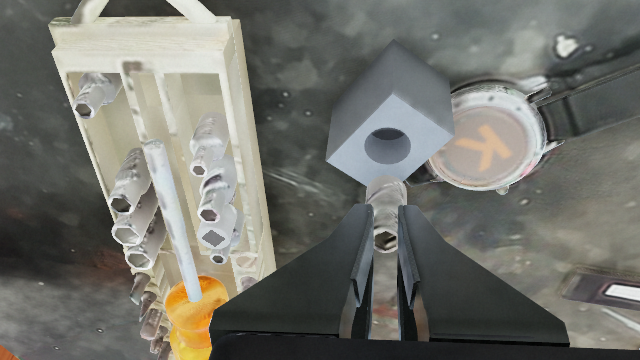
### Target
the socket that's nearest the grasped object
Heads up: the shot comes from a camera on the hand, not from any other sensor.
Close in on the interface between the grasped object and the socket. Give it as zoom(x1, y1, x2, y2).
zoom(310, 100, 520, 310)
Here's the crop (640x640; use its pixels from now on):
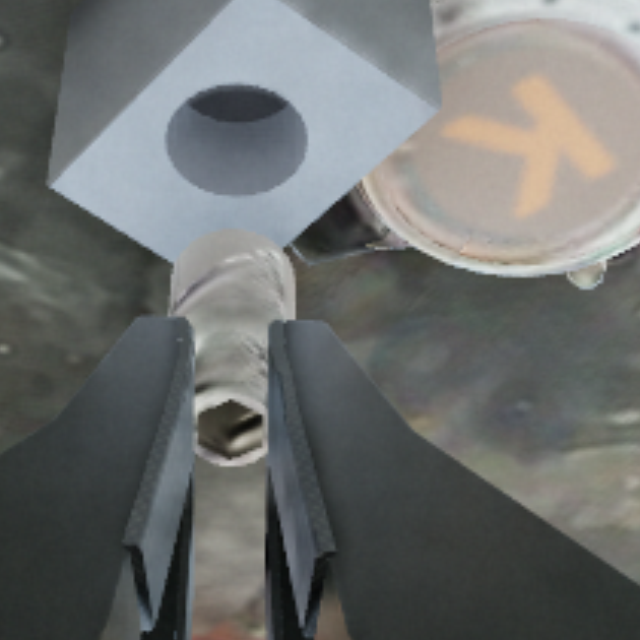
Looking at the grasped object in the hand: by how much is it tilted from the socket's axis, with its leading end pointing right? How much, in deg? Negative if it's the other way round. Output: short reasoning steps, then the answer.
Leading end at [232, 278]
20 mm back along its center line: [230, 397]
If it were straight, that would be at [229, 425]
The difference has a component of 1.0 px right
At about 11.21 px/mm, that's 1.0 / 11.21 = 0.1 mm
Its rear end leans asin(0.1 / 20) = 0° that way
=> 0
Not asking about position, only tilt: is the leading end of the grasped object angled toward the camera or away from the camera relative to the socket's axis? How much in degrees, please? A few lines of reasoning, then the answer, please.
If it were straight, the grasped object would be seen about 42° from end-on
It's seen about 32° from end-on
Its rear end leans 42 - 32 = 10° toward the camera, so its leading end points away from the camera
=> away, 10°
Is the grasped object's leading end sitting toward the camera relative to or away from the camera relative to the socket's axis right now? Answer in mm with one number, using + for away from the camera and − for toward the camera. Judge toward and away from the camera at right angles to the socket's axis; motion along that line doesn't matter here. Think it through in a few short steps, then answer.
Leading end at [232, 278], socket at [236, 141]
Gap along the axis ≈ 18.2 mm
Pushed straight in, it lands at [235, 164]
Its miss has a component of 22.5 px away from the camera
Scale that way ≈ 7.55 px/mm
Offset = 22.5 / 7.55 = 3.0 mm
=> 3.0
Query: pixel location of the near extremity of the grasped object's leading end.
[234, 225]
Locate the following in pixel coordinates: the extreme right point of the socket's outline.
[308, 142]
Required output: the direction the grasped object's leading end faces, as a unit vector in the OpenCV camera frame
[0.10, -0.51, 0.85]
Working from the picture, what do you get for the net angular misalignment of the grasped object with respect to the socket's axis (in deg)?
10°
